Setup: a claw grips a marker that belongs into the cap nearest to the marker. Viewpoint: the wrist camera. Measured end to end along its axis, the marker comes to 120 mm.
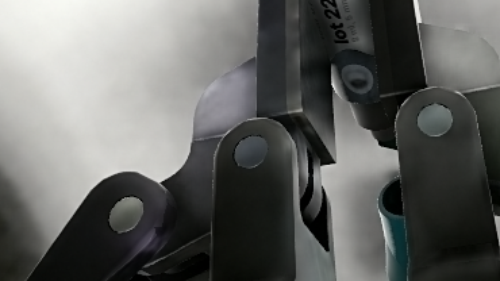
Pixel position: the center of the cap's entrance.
(408, 195)

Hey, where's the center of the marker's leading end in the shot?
(394, 145)

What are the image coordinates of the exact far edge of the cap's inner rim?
(402, 177)

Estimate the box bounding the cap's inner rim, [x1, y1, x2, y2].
[382, 175, 434, 215]

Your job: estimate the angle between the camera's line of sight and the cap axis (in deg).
47

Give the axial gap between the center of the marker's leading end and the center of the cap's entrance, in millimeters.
18.2

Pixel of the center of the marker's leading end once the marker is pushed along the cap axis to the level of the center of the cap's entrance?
(412, 200)

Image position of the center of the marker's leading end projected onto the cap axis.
(390, 140)

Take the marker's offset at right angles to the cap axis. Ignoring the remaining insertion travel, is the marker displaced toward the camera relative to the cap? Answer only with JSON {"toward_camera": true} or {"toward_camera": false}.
{"toward_camera": true}

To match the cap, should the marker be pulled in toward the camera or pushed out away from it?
Pushed out

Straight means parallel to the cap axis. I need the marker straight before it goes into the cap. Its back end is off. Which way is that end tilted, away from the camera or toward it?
Toward the camera.

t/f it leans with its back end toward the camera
true
